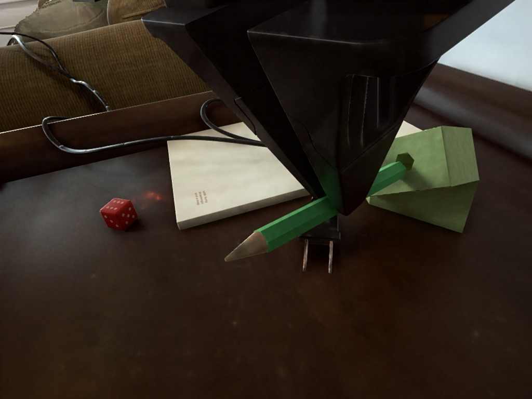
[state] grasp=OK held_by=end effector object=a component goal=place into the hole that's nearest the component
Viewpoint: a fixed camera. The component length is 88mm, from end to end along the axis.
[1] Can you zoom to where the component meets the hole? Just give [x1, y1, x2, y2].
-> [360, 110, 460, 210]
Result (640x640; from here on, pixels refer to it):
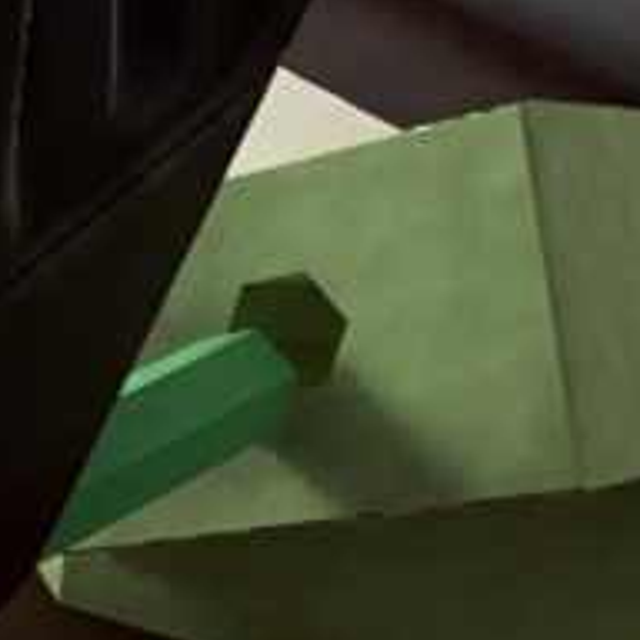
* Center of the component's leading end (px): [246, 381]
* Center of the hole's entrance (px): [284, 333]
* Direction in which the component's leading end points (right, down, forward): [0.77, -0.34, 0.55]
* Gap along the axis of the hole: 2.4 mm
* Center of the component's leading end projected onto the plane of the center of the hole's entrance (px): [263, 379]
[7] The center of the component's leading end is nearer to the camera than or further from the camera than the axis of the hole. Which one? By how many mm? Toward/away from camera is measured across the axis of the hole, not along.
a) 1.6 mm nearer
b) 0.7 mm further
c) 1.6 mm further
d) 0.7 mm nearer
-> c
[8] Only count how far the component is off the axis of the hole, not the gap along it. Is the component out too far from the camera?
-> Yes
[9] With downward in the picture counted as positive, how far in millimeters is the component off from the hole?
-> +2.9 mm
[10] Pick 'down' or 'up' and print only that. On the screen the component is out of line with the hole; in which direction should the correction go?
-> up
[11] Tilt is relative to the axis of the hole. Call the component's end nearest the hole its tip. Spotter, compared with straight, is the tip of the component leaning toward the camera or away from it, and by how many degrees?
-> Toward the camera, 6°
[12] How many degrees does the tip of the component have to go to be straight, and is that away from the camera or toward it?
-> 6°, away from the camera
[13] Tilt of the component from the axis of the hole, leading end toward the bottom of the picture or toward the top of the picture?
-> Up
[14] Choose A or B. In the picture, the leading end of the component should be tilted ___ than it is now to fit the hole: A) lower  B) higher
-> A
